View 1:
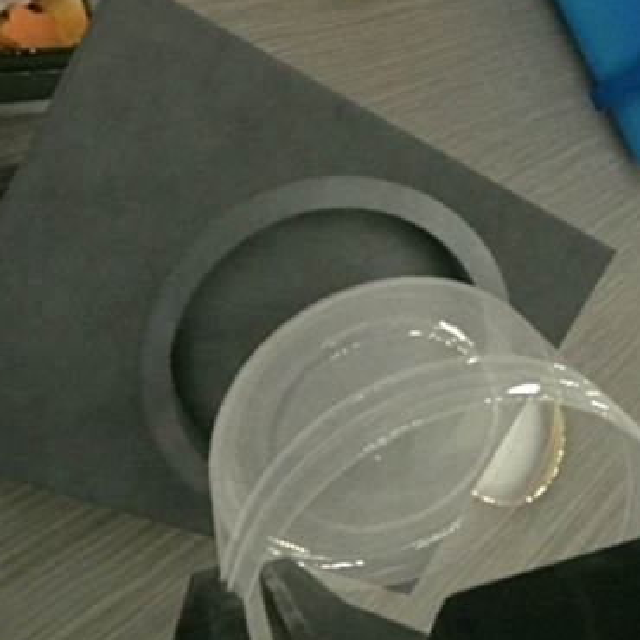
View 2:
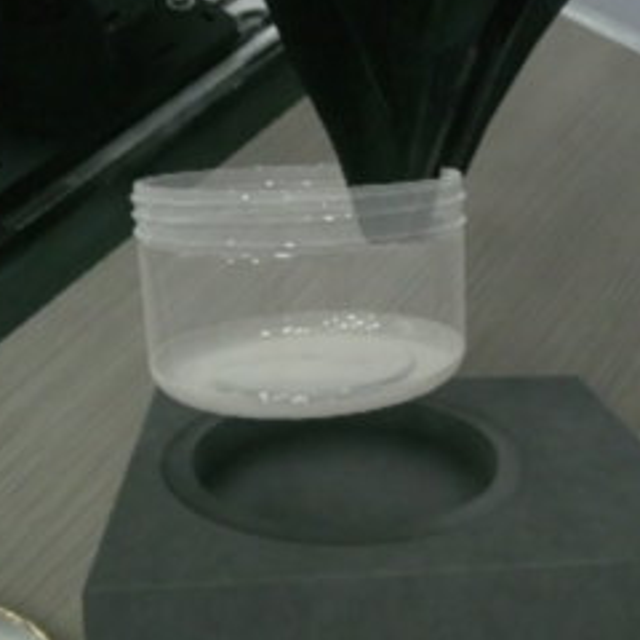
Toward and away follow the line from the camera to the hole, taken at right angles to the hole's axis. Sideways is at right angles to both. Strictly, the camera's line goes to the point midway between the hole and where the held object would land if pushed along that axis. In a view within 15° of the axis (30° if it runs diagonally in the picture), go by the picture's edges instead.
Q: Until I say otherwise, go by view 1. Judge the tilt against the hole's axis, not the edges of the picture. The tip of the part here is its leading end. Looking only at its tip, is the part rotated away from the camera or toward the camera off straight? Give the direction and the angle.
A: Toward the camera, 5°
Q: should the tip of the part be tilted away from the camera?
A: yes
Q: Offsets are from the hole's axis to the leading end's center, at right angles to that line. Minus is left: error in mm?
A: 4 mm
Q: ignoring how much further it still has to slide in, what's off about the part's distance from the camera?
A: it's too far
